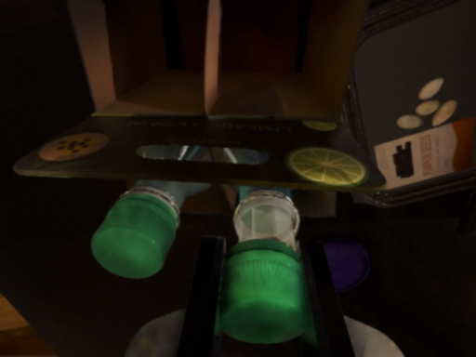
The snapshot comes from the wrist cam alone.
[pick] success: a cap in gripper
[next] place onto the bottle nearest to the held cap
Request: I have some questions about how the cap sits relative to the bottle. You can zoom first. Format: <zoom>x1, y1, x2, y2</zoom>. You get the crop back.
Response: <zoom>150, 167, 340, 357</zoom>
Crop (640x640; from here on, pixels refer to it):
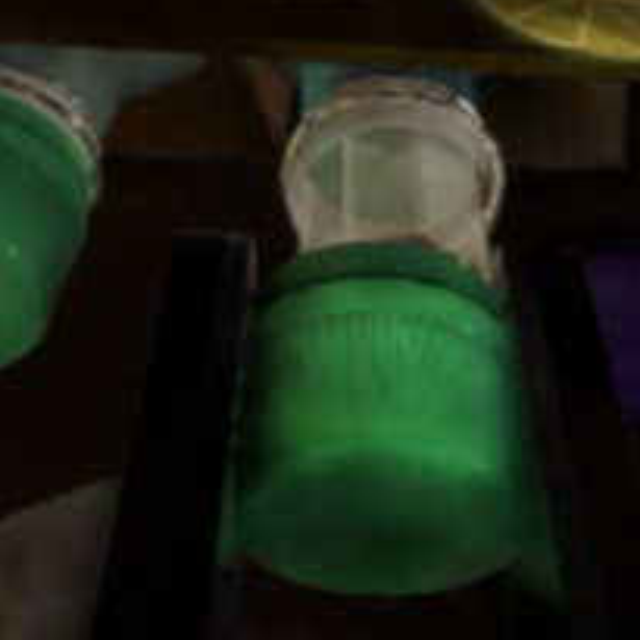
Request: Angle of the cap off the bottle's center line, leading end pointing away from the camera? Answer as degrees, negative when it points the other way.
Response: -5
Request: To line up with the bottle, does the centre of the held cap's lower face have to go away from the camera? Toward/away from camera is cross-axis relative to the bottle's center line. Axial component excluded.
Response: yes
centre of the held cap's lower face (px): [373, 326]
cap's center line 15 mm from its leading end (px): [377, 482]
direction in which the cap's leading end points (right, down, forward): [0.04, -0.60, 0.80]
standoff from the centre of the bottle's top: 5.0 mm
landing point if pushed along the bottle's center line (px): [372, 286]
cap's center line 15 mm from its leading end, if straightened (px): [376, 472]
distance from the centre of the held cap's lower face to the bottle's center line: 3.0 mm
